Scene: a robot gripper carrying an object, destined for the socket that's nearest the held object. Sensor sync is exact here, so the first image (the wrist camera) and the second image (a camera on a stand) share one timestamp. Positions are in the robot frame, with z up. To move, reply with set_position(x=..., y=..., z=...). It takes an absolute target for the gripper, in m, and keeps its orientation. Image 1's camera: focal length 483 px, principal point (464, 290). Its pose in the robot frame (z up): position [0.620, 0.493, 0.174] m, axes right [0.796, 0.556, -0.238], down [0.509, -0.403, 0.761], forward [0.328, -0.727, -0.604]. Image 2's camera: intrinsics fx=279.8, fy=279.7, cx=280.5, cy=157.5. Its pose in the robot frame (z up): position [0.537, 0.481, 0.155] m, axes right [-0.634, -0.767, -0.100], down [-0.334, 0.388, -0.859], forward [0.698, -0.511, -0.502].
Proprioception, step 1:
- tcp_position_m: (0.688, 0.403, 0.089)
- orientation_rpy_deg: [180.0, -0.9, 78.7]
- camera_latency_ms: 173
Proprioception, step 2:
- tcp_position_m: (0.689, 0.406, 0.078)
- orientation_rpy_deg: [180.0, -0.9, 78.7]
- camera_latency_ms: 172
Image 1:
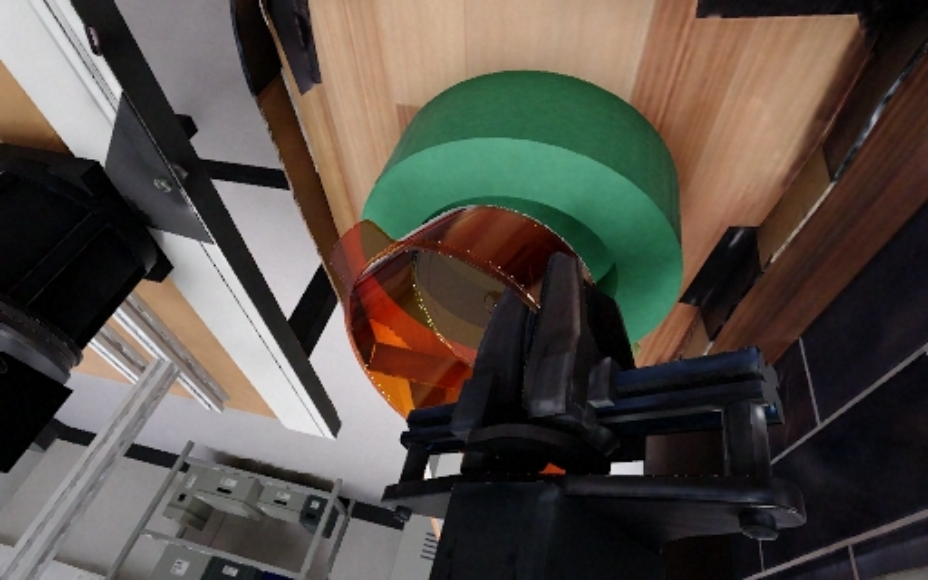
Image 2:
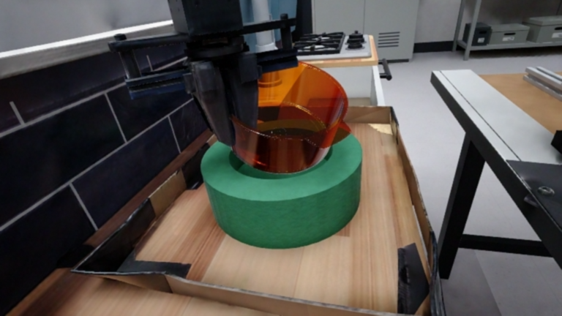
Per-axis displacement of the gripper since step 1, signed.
(0.001, 0.003, -0.011)
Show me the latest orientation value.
[180.0, -0.9, 78.7]
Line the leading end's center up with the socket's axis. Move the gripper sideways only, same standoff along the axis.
set_position(x=0.691, y=0.405, z=0.078)
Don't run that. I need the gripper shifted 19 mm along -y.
set_position(x=0.689, y=0.387, z=0.078)
